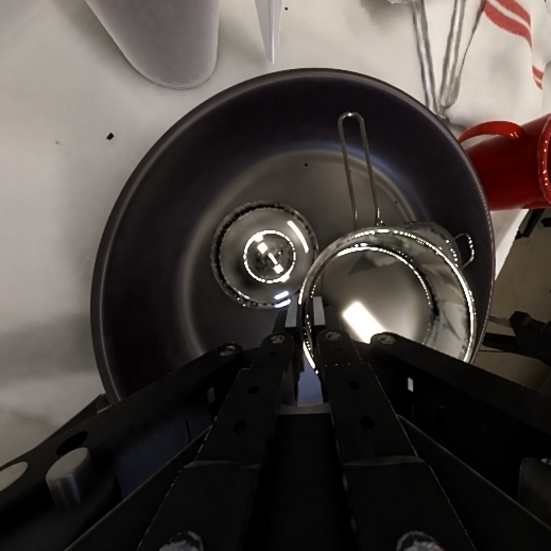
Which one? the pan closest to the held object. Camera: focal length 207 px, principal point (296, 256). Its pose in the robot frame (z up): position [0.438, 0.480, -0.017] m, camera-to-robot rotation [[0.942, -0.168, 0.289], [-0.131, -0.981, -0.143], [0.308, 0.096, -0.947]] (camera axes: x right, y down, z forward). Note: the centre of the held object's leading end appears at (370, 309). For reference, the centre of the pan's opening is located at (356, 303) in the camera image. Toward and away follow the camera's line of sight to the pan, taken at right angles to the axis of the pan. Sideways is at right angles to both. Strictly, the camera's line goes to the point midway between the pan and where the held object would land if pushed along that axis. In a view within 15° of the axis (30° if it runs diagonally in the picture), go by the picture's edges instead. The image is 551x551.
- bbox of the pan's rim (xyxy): [107, 80, 492, 498]
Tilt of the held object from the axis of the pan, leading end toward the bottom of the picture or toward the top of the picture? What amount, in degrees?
4° down
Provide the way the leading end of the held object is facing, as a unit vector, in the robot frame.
[0.22, -0.26, -0.94]
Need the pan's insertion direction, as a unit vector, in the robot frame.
[0.00, 0.00, -1.00]
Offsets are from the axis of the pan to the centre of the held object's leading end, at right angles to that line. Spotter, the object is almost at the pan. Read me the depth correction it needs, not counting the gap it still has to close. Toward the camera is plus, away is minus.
-3 mm
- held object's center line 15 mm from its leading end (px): (380, 312)
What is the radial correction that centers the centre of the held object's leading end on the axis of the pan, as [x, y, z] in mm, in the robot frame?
[1.7, -2.7, 0.0]
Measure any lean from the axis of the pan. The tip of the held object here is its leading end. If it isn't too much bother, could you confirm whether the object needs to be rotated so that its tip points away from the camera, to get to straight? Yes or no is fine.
No
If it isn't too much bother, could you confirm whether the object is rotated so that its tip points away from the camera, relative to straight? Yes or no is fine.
Yes
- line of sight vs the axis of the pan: 39°
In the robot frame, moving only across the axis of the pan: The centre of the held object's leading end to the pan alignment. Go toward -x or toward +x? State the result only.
+x
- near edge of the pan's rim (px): (139, 190)
